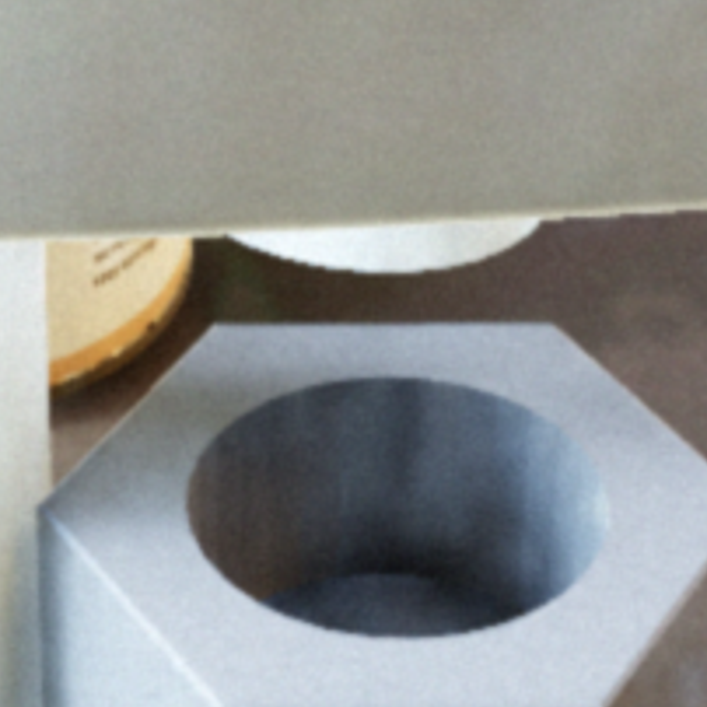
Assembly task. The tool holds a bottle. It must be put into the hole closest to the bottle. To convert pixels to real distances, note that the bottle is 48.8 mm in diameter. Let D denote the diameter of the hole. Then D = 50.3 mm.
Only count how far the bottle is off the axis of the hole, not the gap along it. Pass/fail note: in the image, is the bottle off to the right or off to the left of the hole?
Off to the left

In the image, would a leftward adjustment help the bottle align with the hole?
No

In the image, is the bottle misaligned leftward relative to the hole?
Yes

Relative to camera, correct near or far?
Near

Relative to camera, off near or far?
Far

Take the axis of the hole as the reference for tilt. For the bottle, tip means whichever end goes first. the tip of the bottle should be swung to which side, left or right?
right

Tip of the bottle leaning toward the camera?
Yes

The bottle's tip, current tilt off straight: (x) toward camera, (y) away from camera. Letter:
x
